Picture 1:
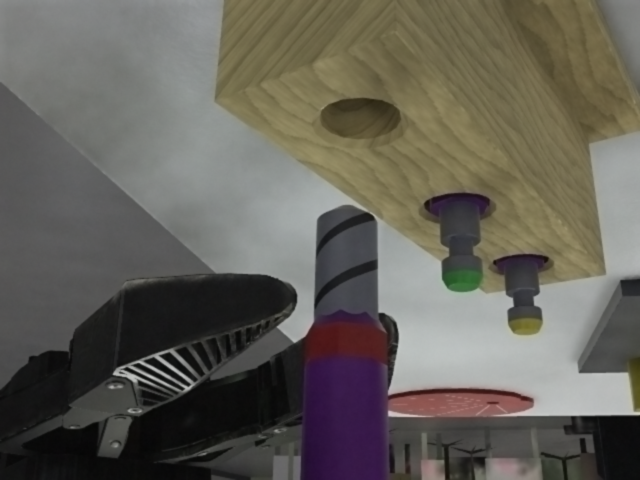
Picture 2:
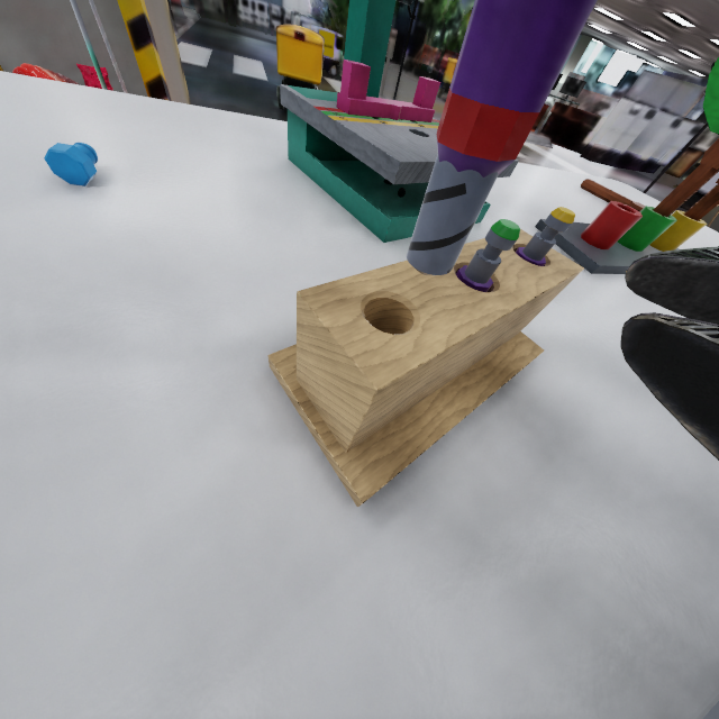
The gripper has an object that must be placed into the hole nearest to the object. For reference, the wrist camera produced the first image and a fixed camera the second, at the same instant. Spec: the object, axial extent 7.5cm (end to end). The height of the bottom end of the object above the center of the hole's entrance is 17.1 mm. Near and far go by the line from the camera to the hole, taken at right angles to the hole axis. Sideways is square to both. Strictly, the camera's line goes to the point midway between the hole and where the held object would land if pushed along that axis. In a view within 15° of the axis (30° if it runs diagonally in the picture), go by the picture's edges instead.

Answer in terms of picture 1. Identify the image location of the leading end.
[347, 209]
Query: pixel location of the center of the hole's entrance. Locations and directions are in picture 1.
[360, 124]
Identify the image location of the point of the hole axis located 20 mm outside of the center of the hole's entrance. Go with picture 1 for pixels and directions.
[359, 214]
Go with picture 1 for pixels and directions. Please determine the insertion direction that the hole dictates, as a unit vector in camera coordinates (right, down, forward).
[0.03, -0.93, 0.37]
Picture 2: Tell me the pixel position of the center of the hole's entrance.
[390, 311]
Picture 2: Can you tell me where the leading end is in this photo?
[425, 270]
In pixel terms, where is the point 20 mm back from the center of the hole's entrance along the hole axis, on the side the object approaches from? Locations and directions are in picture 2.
[413, 253]
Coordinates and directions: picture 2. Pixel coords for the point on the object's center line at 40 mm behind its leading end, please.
[524, 18]
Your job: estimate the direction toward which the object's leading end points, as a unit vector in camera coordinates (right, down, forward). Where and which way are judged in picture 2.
[-0.14, 0.59, 0.79]
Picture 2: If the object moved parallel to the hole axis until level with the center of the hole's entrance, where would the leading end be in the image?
[403, 317]
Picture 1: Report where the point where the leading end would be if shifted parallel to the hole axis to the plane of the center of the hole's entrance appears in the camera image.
[348, 134]
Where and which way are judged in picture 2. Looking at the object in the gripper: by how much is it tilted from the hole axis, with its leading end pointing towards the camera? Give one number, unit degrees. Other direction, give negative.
-1
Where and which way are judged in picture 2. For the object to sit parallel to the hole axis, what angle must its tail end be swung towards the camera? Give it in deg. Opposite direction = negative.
-1
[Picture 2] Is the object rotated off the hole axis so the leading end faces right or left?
right
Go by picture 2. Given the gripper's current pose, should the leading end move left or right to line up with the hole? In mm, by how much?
left, 4.5 mm
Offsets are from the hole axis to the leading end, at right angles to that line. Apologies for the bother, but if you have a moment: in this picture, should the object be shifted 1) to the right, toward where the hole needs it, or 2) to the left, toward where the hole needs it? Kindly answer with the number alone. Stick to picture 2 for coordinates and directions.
2
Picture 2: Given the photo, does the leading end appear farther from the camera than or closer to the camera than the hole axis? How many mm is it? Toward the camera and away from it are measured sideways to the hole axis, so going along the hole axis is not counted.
closer, 0.5 mm
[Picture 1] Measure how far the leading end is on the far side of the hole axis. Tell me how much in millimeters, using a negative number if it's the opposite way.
3.9
